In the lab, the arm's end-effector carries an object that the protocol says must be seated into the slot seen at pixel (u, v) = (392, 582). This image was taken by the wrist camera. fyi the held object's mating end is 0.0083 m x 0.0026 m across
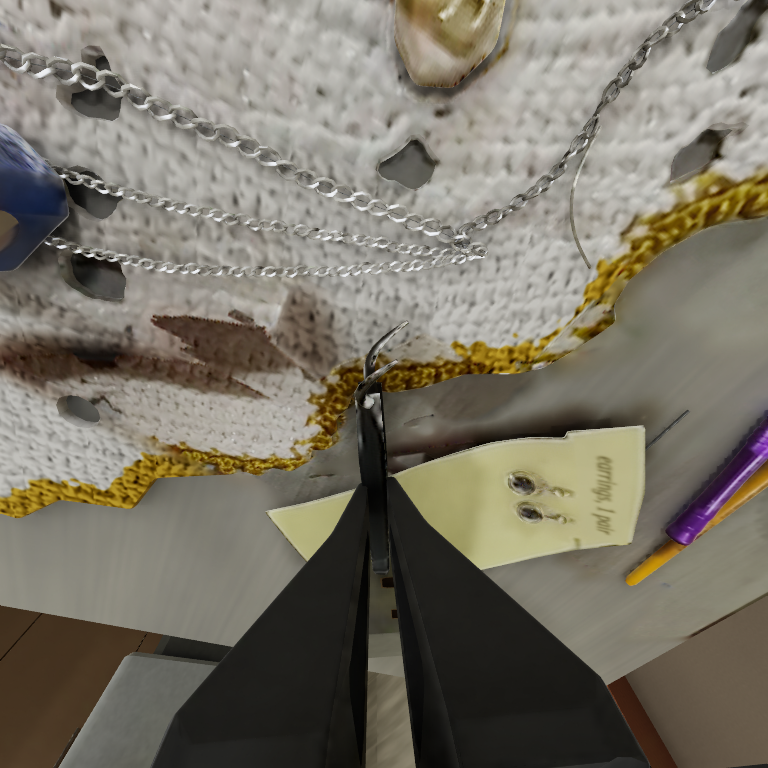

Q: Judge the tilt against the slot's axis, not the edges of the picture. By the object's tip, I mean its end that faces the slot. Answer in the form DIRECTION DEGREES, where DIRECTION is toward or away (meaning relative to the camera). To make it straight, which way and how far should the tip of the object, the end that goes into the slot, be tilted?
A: toward 7

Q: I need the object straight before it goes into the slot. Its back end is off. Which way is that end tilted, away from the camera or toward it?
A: Toward the camera.

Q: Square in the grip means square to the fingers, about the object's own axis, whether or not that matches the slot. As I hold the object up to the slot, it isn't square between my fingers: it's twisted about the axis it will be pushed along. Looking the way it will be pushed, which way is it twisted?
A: Clockwise

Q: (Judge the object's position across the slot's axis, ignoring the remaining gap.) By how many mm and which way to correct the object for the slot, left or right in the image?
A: 5.9 mm right

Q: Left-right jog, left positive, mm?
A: -5.9 mm

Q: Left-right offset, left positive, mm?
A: 5.9 mm

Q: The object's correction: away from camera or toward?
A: Away from the camera.

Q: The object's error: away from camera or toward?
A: Toward the camera.

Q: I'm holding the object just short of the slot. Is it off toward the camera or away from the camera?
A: It's off toward the camera.

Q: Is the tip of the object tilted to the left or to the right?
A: The tip is tilted to the right.

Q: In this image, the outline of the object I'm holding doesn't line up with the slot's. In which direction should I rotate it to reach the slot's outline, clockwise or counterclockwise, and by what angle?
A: Counterclockwise, 8°.
